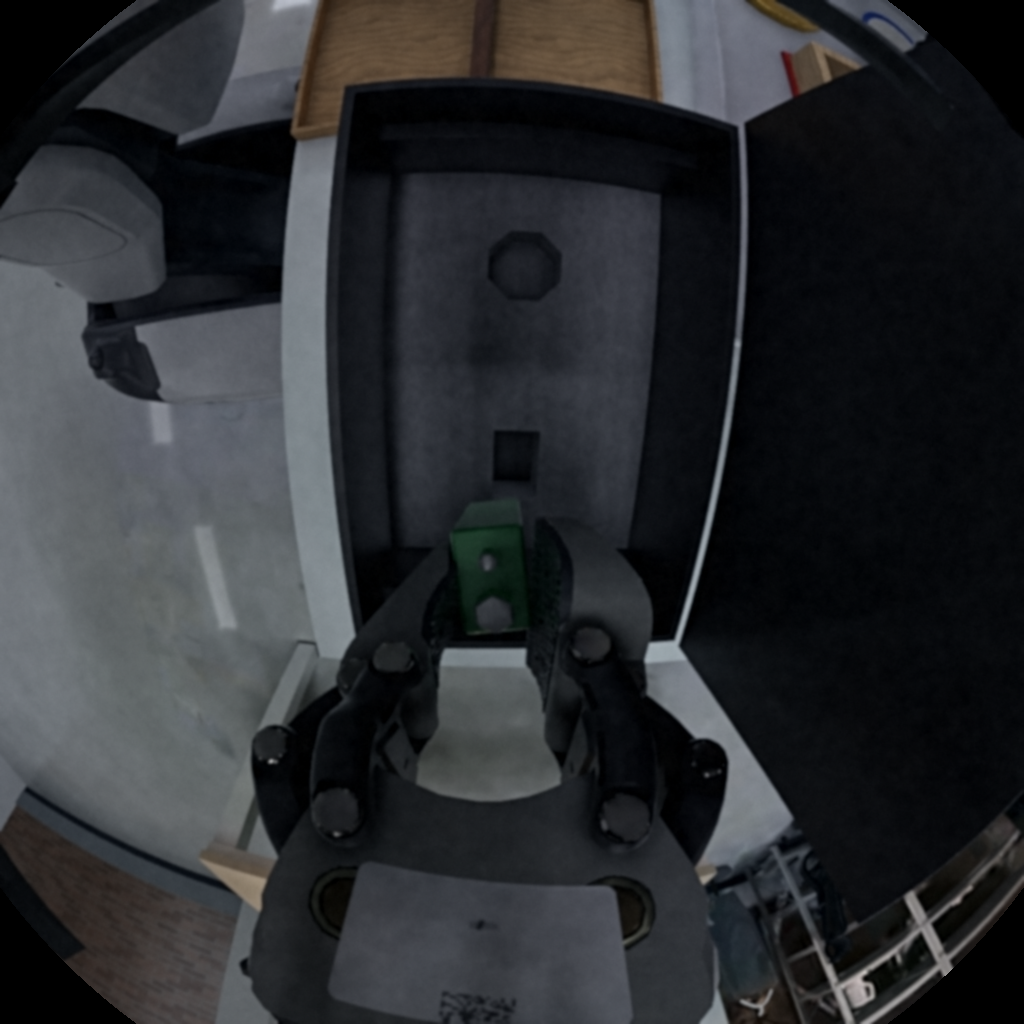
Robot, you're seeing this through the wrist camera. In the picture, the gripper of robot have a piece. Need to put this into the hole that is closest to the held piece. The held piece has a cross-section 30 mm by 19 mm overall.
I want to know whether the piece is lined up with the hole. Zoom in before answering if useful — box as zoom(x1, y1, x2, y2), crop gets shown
zoom(260, 380, 620, 740)
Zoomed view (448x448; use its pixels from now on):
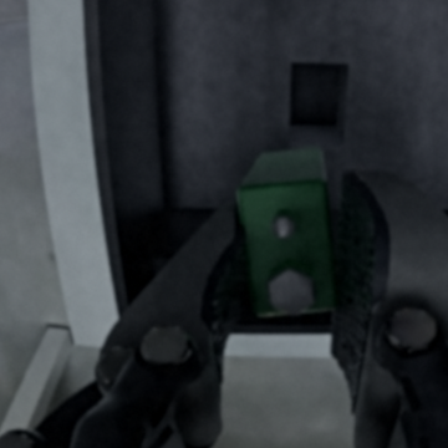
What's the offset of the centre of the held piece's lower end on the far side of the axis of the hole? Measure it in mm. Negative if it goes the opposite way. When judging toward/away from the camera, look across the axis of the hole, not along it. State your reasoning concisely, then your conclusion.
Leading end at (295, 198), hole at (318, 105)
Gap along the axis ≈ 45.4 mm
Pushed straight in, it lands at (290, 145)
Its miss has a component of 35.6 px away from the camera
Scale that way ≈ 2.53 px/mm
Offset = 35.6 / 2.53 = 14.1 mm
So: 14.1
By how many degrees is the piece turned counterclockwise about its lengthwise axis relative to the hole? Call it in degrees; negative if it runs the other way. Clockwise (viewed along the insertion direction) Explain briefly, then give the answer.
Across its leading end, its midline runs from (263, 202) to (326, 195)
Matched to the hole, that would run from (263, 197) to (326, 200)
So it's rolled about 8° counterclockwise
So: 8
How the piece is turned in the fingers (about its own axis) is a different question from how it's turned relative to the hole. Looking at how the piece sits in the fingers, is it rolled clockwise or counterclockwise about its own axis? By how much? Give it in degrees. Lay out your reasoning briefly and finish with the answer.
Across its leading end, its midline runs from (263, 202) to (326, 195)
Square in the fingers, that would run from (263, 198) to (326, 199)
So it's rolled about 7° counterclockwise
So: counterclockwise, 7 degrees
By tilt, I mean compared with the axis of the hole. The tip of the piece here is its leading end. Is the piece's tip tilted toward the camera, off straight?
No.
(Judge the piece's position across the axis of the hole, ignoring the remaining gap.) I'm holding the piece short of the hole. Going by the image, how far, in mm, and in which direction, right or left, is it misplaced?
12.5 mm, left
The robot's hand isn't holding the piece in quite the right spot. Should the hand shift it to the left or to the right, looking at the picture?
It should shift it to the right.
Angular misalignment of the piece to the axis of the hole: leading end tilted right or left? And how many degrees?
right, 1 degree
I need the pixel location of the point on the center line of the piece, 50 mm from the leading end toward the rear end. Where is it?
(288, 251)
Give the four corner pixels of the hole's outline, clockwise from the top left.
(290, 61), (349, 63), (343, 146), (288, 145)
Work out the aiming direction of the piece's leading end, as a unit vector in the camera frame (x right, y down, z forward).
[-0.01, -0.16, 0.99]
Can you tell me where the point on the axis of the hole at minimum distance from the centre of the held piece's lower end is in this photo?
(329, 149)
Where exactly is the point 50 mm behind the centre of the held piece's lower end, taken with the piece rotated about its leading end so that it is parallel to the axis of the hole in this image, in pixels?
(303, 298)
